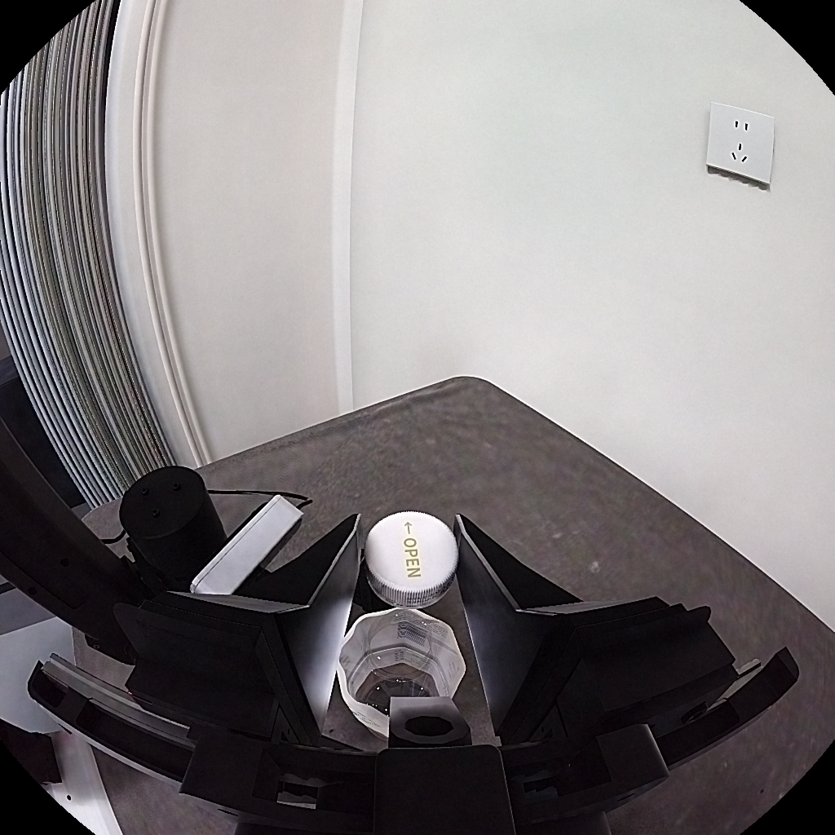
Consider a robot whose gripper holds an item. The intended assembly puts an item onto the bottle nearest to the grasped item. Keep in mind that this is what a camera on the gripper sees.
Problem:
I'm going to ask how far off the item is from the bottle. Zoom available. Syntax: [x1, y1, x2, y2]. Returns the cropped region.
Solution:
[300, 510, 500, 710]
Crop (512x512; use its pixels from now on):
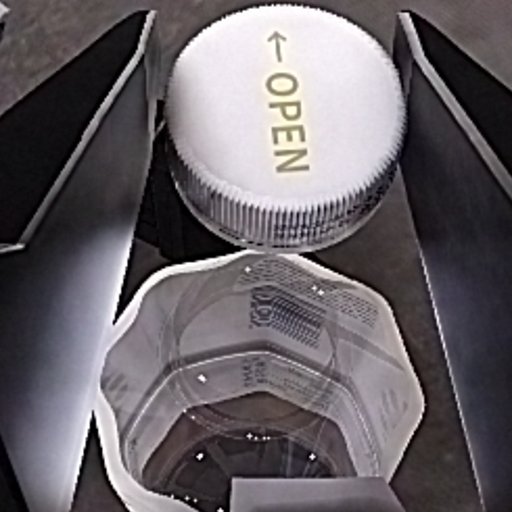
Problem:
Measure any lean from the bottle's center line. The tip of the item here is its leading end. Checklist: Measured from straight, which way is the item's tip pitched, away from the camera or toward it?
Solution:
The tip is pitched 4° away from the camera.
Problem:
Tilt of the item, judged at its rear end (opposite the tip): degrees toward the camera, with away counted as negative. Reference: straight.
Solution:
4°
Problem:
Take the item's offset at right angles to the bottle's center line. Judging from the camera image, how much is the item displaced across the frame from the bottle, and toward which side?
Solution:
2.6 mm toward the right
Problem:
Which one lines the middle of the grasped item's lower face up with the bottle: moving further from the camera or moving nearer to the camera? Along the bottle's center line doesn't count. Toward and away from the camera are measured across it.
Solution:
Nearer
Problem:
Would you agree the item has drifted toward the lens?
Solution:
No
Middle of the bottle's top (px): x=256, y=323
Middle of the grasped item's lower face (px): x=281, y=153
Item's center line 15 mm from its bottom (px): x=287, y=99
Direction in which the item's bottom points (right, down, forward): [-0.06, 0.77, 0.64]
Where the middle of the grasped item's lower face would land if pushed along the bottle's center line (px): x=277, y=236
